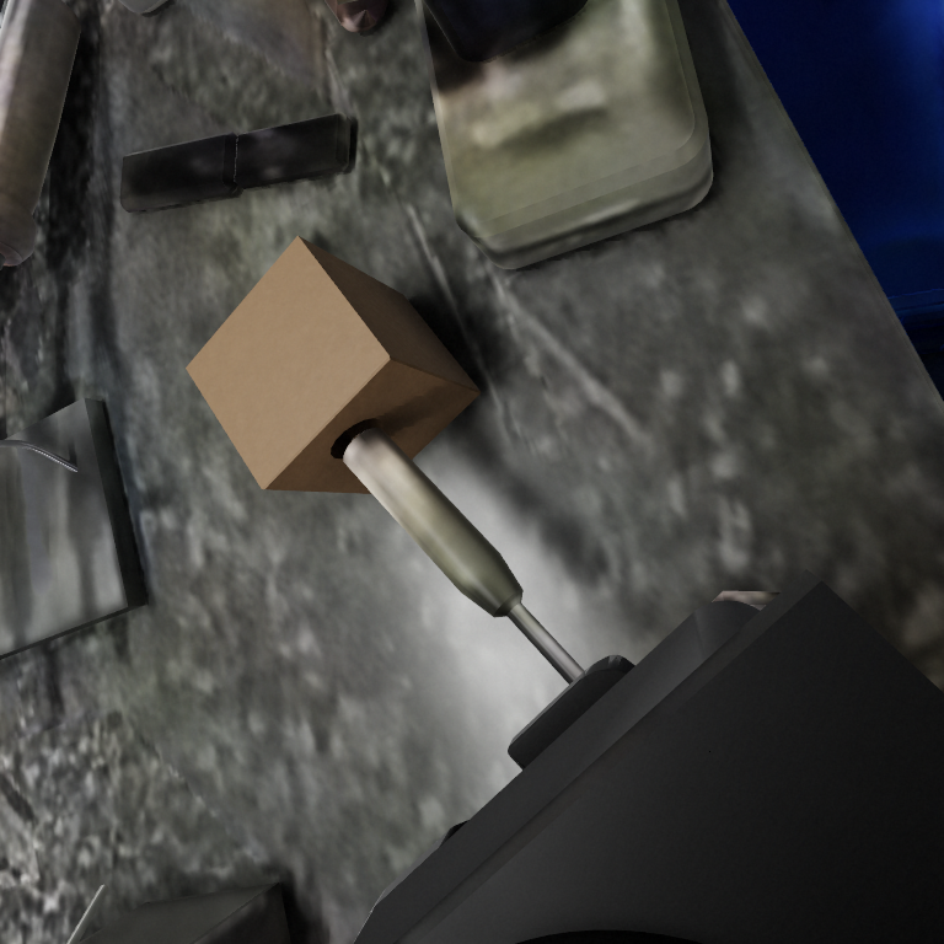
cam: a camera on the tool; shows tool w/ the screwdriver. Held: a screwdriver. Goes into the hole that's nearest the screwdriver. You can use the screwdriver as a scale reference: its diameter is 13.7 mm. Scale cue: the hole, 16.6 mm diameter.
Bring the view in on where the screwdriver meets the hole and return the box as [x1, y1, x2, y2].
[280, 370, 480, 570]
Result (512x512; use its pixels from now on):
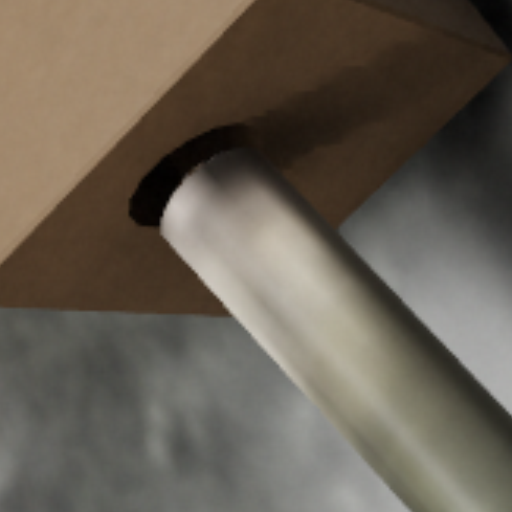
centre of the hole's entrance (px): [197, 176]
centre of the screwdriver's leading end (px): [203, 184]
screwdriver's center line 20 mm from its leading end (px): [319, 309]
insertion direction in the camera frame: [-0.58, -0.76, 0.31]
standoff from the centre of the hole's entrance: 1.2 mm
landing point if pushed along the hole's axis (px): [197, 176]
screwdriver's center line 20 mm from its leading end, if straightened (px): [303, 327]
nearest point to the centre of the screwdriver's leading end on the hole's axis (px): [202, 184]
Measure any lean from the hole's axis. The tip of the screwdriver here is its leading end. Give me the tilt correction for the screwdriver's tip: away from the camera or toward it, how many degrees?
Toward the camera, 3°
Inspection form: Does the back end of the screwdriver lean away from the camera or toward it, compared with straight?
The back end leans 3° toward the camera.
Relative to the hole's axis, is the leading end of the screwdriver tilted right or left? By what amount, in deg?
7° left
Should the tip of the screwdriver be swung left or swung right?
It should be swung right.
